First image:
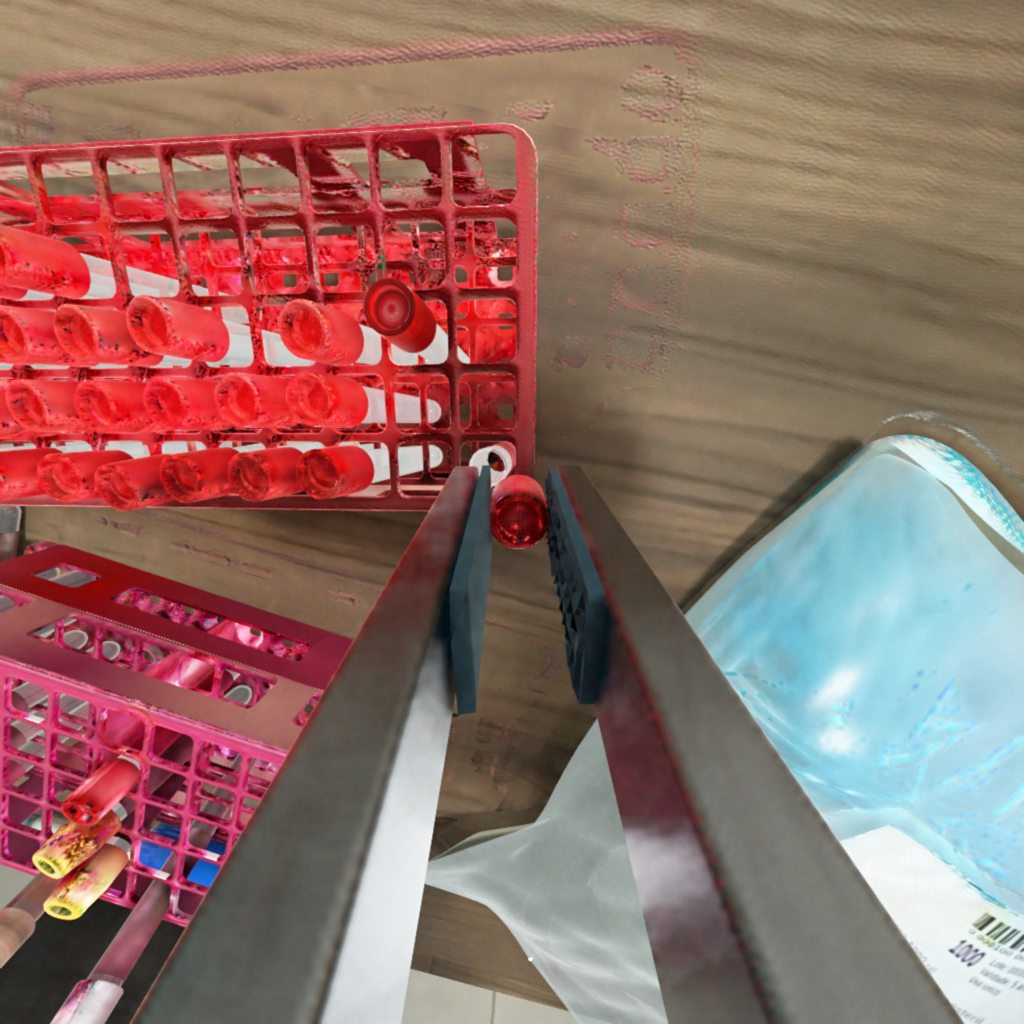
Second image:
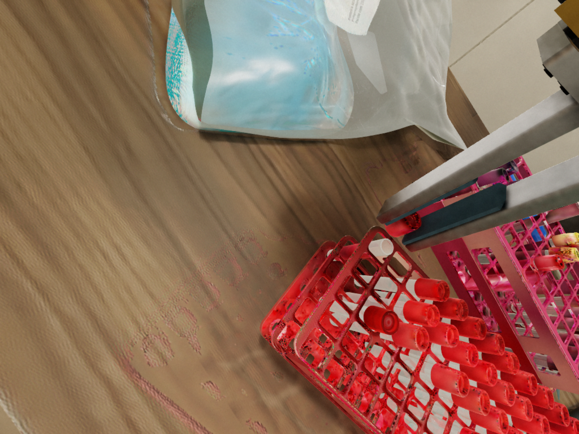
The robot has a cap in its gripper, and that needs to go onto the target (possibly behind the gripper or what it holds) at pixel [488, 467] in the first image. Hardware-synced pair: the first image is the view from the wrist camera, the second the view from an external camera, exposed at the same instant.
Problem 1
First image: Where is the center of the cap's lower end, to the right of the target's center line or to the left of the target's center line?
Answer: right
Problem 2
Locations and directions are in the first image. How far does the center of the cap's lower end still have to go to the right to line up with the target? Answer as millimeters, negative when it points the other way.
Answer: -8.9
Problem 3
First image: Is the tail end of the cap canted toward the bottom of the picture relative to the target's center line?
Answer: yes
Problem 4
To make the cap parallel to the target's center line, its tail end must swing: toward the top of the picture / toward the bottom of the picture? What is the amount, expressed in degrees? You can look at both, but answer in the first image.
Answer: 7.7° up
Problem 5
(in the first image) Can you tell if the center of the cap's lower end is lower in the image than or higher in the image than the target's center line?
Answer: lower
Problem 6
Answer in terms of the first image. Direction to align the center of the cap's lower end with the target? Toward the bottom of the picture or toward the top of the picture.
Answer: up
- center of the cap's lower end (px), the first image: [517, 500]
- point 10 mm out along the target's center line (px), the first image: [483, 471]
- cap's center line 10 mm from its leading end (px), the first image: [518, 513]
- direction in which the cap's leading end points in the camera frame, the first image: [0.00, -0.34, 0.94]
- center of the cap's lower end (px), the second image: [392, 226]
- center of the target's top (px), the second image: [387, 246]
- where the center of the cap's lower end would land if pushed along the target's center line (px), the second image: [383, 229]
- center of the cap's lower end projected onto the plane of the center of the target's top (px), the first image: [519, 495]
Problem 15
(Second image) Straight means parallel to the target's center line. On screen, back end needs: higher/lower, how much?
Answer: Lower, 7.5°
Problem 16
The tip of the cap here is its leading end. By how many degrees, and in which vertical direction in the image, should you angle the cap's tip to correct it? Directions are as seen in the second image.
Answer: 7.5° up
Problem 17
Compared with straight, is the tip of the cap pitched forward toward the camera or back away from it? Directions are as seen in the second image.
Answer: The tip is pitched forward toward the camera.
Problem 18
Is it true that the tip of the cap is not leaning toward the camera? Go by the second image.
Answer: No
